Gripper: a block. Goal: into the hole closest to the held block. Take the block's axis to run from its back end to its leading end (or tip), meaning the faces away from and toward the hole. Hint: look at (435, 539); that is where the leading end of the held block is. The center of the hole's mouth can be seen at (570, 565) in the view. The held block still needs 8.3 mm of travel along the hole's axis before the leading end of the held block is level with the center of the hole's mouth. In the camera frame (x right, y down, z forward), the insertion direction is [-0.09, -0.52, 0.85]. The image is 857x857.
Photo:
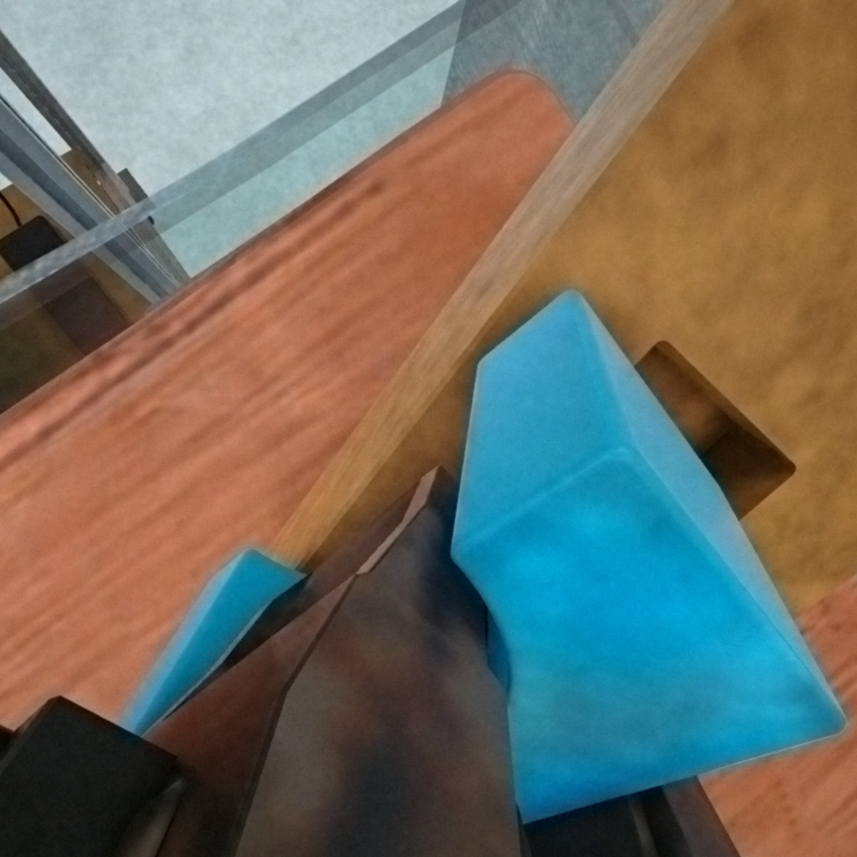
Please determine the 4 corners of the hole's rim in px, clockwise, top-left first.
(662, 336), (799, 469), (511, 715), (370, 649)
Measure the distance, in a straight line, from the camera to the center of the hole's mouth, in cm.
8.5 cm
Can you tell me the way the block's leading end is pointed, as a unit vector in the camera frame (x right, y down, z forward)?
[0.09, -0.59, 0.80]
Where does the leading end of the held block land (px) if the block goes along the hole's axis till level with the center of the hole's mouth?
(432, 506)
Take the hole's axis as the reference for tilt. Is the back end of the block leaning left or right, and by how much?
Left, 11°
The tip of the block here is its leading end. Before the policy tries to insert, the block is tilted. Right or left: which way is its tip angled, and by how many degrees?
Right, 11 degrees
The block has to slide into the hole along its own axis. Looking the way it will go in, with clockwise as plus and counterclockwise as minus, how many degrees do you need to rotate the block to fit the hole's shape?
-10°
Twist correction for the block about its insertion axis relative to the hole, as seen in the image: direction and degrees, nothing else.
counterclockwise 10°
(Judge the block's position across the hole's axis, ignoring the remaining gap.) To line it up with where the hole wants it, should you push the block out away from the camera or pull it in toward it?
Push out
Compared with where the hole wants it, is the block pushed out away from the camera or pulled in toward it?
Pulled in
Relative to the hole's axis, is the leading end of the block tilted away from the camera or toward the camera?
Toward
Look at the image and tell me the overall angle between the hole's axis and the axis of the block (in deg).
11
